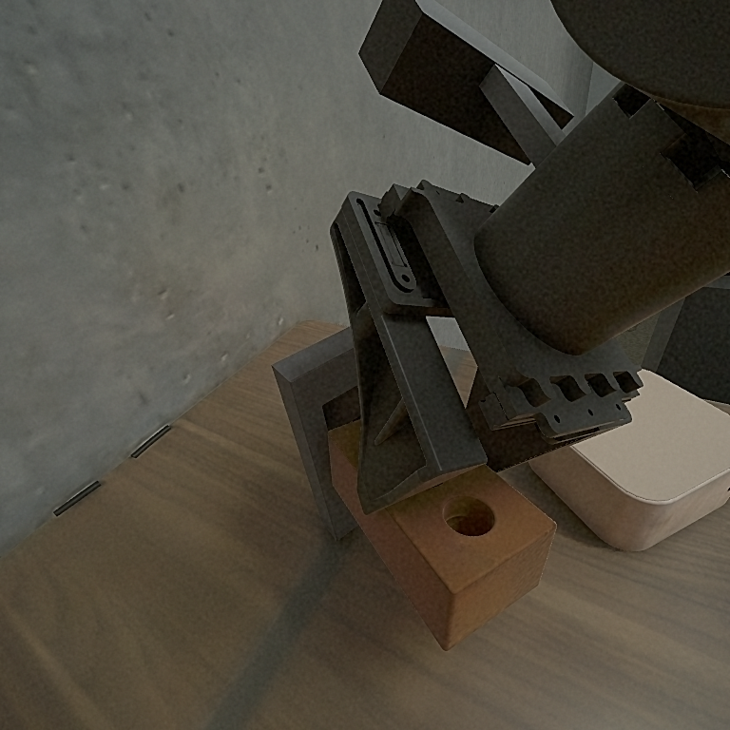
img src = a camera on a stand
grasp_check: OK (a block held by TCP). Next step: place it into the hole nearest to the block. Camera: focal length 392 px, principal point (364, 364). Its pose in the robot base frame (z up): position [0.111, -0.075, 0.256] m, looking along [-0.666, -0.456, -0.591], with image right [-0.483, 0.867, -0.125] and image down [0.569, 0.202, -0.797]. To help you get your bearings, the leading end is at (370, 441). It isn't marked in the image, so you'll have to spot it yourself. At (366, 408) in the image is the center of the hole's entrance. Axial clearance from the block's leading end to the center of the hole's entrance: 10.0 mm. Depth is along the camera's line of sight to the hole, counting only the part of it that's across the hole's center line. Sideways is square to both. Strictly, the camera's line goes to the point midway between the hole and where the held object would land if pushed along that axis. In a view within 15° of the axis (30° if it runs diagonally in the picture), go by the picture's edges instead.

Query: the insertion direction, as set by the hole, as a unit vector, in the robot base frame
[-0.39, -0.92, 0.00]
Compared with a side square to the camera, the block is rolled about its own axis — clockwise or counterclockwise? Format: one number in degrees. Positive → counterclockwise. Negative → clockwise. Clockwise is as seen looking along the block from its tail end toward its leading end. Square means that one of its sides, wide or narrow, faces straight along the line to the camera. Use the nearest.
-30
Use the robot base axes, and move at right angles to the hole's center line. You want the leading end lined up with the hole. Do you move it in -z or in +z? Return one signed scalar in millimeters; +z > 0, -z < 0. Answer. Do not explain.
15.6
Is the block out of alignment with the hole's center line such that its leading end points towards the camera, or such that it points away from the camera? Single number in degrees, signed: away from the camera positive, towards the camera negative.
7
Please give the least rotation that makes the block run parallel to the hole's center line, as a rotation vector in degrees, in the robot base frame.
[-3, 1, 7]
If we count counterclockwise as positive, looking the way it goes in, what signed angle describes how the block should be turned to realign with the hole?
8°
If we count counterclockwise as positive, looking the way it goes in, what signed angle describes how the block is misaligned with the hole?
-8°
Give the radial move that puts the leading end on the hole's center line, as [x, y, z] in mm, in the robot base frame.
[-6.6, 2.8, 15.6]
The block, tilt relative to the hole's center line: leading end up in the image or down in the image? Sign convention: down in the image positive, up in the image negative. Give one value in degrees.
-5
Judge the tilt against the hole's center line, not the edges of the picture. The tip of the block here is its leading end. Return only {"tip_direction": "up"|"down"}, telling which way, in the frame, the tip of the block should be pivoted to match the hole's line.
{"tip_direction": "down"}
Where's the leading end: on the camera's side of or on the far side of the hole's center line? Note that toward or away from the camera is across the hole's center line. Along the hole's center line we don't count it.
far side
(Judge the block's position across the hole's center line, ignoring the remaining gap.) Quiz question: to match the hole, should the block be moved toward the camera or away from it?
Toward it
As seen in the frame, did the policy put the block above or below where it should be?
Below
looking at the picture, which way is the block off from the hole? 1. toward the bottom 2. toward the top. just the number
1
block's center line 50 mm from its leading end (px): (422, 499)
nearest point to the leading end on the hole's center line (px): (377, 416)
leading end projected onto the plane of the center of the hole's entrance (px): (360, 432)
